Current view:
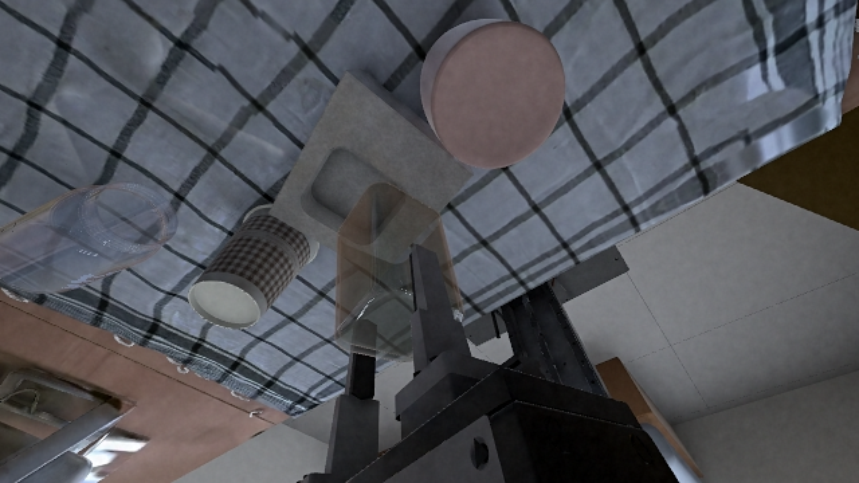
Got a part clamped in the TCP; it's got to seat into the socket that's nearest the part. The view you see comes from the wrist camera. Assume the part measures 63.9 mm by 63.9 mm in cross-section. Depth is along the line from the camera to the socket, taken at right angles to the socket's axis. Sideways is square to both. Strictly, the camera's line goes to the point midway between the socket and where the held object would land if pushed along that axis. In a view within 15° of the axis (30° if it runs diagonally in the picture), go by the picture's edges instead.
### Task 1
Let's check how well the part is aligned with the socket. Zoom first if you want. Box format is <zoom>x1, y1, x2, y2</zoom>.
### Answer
<zoom>240, 90, 560, 410</zoom>
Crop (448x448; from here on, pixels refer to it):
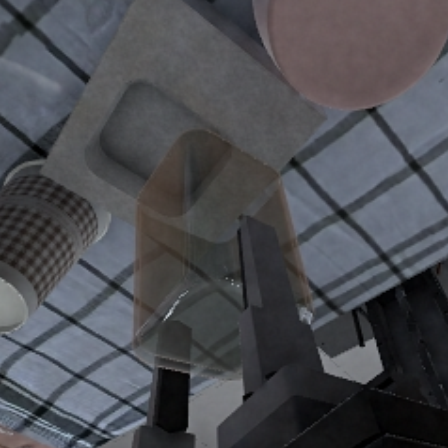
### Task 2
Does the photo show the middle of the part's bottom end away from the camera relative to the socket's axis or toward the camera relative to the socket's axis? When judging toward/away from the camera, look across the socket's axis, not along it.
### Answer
away
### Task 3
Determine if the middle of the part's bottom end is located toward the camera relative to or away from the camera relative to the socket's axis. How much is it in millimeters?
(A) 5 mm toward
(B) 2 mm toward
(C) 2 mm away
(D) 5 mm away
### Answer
D
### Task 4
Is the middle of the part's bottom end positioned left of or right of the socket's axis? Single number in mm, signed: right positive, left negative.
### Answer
+33
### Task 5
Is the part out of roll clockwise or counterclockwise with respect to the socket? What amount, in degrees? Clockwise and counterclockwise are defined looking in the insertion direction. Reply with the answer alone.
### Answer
1° counterclockwise
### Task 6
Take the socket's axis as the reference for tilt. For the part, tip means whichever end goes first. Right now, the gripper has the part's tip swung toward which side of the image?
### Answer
Left
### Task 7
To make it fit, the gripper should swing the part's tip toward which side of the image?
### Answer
Right
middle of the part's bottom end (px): (210, 192)
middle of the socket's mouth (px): (157, 154)
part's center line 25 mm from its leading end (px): (213, 222)
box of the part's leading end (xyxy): [127, 118, 290, 249]
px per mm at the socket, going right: 1.9
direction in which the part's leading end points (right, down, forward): [-0.17, -0.62, 0.76]
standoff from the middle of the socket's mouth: 10 mm
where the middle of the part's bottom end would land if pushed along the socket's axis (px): (212, 184)
